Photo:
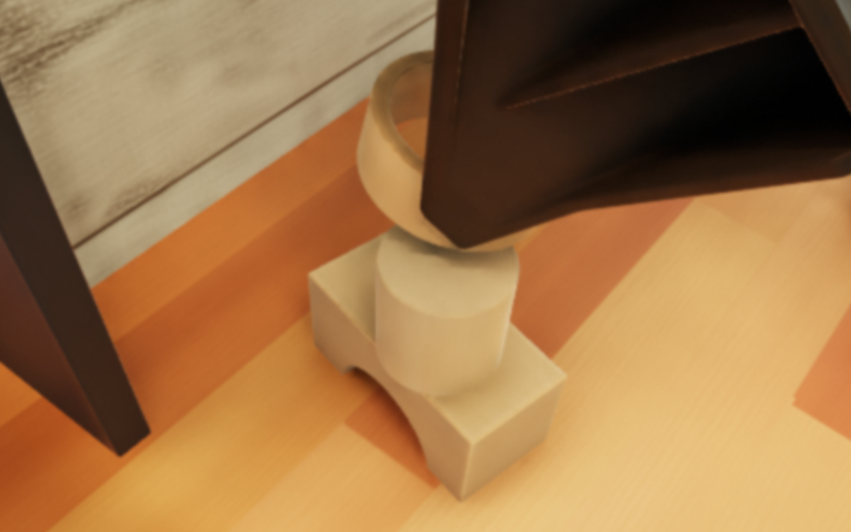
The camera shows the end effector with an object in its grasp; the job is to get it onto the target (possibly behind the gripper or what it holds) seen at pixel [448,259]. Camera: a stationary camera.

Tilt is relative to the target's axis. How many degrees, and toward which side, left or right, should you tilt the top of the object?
11 degrees, left

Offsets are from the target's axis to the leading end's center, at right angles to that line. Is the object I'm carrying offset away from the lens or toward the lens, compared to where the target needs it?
It's offset away from the lens.

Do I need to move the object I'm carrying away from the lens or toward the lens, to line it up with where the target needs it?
I need to move it toward the lens.
